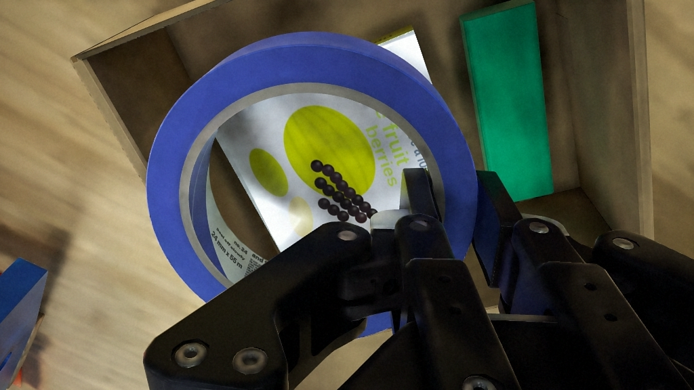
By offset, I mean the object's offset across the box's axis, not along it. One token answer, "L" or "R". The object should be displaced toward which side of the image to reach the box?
R
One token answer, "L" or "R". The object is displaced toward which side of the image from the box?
L
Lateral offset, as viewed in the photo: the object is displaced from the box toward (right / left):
Left
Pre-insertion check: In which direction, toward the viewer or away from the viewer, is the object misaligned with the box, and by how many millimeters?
Toward the viewer, 1.2 mm
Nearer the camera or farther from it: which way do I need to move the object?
Farther from it.
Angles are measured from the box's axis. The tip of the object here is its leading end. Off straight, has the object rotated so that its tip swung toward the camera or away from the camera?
Away from the camera
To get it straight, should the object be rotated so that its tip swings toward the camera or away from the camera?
Toward the camera
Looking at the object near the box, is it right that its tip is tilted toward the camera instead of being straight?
No
